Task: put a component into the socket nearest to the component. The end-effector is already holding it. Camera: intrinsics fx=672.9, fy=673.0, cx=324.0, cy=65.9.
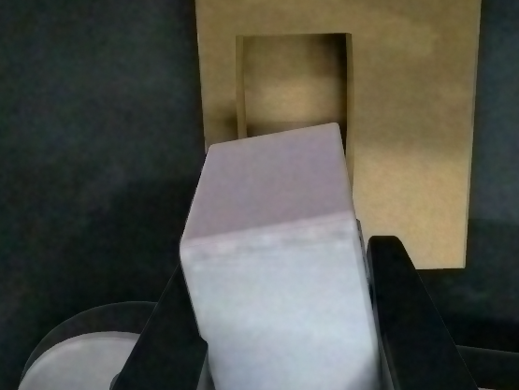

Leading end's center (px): [295, 232]
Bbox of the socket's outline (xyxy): [232, 32, 354, 218]

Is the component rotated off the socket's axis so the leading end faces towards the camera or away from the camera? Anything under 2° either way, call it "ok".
ok

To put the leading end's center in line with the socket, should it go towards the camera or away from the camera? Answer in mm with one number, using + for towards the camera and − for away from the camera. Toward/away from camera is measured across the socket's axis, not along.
9.0

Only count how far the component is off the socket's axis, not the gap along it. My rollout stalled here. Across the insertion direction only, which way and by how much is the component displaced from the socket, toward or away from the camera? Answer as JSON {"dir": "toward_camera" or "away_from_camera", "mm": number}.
{"dir": "away_from_camera", "mm": 9.0}
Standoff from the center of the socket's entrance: 21.2 mm
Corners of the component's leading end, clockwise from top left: [209, 141], [337, 118], [373, 315], [256, 336]
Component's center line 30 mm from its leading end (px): [296, 362]
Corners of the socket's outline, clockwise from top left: [232, 35], [354, 32], [353, 215], [242, 218]
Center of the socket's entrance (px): [296, 129]
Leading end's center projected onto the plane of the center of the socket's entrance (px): [295, 173]

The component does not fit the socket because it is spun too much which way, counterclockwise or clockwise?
counterclockwise
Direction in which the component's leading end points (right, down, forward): [-0.05, -0.28, 0.96]

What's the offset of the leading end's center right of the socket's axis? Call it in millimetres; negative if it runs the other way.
-0.2

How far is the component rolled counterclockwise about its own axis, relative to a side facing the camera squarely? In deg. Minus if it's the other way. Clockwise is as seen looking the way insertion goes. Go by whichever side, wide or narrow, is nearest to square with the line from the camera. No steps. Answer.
10
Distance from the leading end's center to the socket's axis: 9.0 mm
